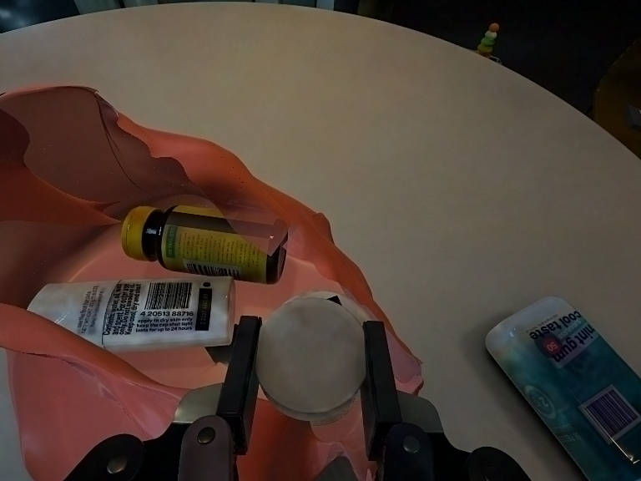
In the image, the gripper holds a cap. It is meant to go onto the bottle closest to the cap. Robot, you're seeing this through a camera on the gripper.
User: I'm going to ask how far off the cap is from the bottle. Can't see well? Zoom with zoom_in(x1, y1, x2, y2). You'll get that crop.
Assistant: zoom_in(130, 191, 420, 481)
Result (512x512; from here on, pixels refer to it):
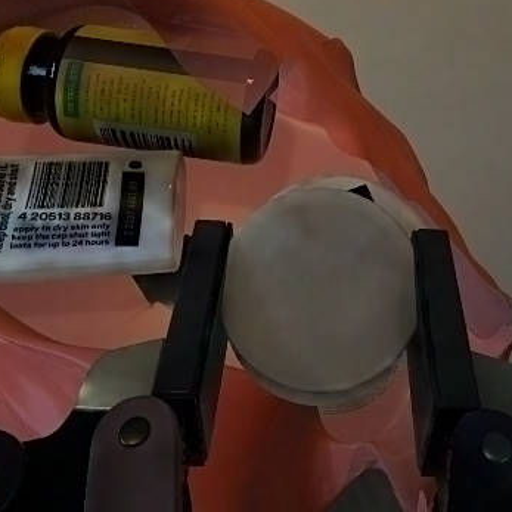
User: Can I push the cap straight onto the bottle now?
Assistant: Not yet. Shift the cap 3.3 mm right and 19.9 mm away from the camera. Then guide it straight on.
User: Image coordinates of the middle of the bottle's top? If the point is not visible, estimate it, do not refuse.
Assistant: [343, 234]
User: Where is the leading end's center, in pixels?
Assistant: [319, 300]
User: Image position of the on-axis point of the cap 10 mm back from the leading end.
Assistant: [321, 284]
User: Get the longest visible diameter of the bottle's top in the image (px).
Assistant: 128 px
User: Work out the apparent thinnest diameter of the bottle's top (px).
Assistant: 121 px
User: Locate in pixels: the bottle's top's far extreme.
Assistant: [351, 177]
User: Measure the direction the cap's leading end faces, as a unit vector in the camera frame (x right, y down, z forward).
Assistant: [-0.04, 0.59, 0.81]
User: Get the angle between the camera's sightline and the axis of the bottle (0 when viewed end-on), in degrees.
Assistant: 22 deg
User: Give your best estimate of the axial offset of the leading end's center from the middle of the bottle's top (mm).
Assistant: 12.2 mm
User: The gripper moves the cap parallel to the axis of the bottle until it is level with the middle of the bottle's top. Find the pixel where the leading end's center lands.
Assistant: [318, 316]
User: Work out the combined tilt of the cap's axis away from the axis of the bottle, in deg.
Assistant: 1 deg
